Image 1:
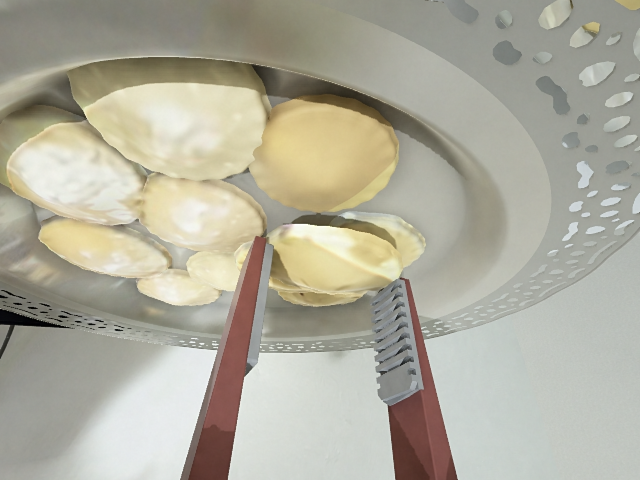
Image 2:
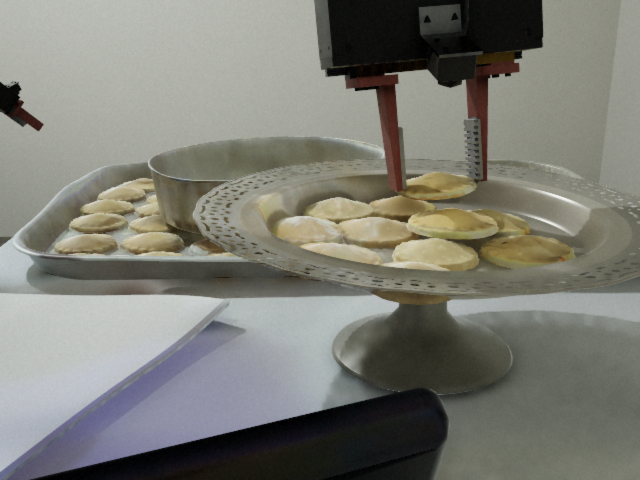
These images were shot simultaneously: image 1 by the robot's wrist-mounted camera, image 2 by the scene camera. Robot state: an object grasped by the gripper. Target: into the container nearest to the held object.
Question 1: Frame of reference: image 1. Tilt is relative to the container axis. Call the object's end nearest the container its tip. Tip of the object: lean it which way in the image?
Left

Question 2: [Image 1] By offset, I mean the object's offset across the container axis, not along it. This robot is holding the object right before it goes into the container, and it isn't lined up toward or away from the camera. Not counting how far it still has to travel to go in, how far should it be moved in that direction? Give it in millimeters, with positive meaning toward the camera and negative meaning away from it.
-33.2 mm

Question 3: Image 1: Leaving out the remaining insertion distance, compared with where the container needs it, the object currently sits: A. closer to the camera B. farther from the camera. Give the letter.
A

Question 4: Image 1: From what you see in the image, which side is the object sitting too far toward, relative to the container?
The right

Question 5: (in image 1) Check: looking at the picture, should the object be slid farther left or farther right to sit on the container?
Farther left

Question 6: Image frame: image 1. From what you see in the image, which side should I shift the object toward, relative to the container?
The left
